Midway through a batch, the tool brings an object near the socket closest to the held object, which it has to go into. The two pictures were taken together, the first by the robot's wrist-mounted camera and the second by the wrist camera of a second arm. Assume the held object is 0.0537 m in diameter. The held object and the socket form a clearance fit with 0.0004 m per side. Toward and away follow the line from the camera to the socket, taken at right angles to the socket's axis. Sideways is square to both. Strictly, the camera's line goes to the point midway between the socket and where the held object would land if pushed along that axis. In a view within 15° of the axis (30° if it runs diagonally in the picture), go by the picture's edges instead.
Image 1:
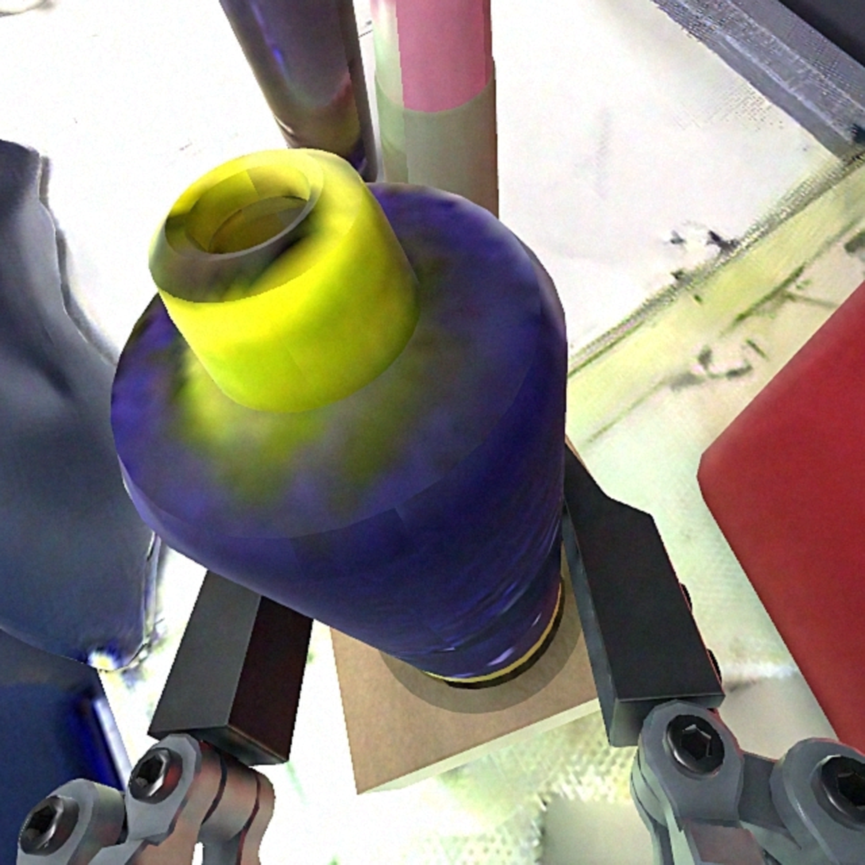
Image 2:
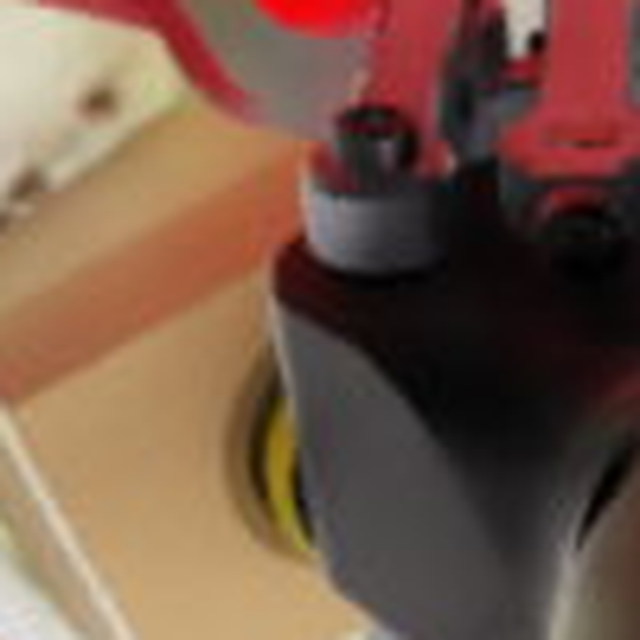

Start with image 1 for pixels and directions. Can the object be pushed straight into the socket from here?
No. Swing the object's tail end 6° left and 4° up in the image, pivoting on its leading end. Shift the object 1 mm down in the image. Then push it straight in.
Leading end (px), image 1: (464, 577)
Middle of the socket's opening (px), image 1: (470, 586)
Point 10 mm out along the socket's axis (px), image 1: (462, 576)
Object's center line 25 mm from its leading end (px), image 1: (450, 553)
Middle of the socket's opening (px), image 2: (364, 432)
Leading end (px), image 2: (378, 448)
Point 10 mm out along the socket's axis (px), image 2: (388, 452)
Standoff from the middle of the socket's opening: 7 mm
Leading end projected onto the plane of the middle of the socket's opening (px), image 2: (362, 434)
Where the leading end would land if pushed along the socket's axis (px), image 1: (469, 584)

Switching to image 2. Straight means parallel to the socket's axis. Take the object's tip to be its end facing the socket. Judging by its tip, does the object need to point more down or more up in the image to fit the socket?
up

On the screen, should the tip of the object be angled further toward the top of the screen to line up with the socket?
Yes

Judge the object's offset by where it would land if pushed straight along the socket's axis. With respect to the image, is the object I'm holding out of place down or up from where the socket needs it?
down

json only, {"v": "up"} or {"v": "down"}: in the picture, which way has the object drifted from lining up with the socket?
{"v": "down"}
